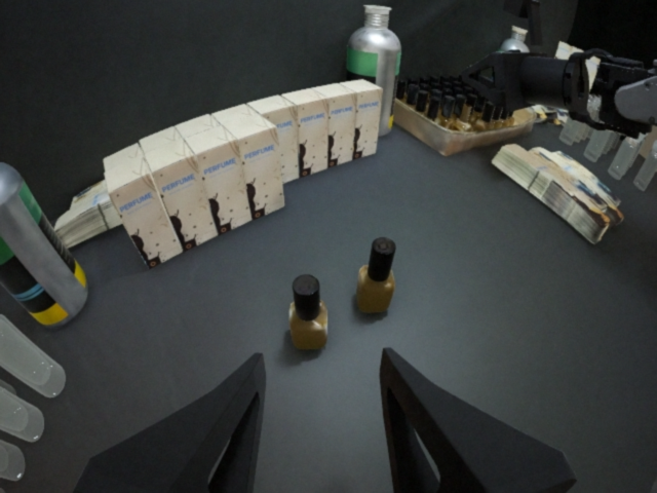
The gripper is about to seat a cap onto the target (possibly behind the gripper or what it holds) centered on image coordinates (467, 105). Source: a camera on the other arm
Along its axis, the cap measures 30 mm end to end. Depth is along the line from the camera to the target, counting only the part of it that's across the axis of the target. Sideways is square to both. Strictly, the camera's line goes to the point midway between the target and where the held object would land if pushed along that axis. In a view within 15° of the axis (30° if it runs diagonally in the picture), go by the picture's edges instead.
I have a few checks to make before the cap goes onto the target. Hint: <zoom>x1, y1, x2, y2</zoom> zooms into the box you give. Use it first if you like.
<zoom>410, 30, 520, 140</zoom>
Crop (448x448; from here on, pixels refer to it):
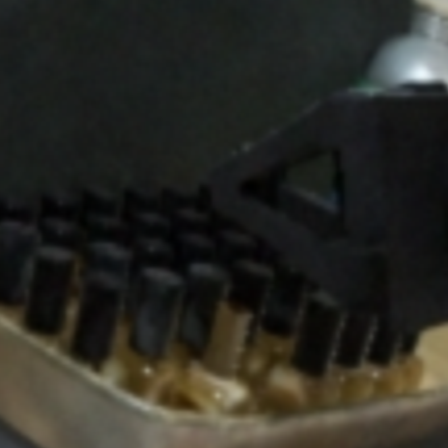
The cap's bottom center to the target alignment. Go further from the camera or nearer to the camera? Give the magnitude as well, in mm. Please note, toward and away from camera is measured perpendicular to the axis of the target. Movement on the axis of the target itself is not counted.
Unclear from this view: somewhere between 6 mm nearer and 14 mm further. A closer look or another angle would help.
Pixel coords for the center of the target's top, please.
(234, 308)
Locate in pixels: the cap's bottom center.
(252, 231)
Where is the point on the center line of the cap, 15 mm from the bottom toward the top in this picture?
(256, 189)
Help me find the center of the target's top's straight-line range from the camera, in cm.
47.1 cm
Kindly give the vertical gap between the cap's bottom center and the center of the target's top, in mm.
29 mm
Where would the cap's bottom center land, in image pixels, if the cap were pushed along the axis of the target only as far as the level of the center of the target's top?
(234, 308)
